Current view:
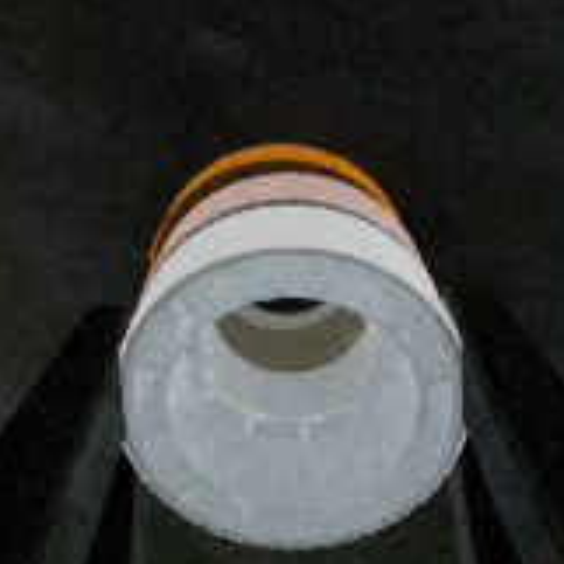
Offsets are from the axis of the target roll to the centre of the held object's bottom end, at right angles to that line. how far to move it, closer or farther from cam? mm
farther, 7 mm
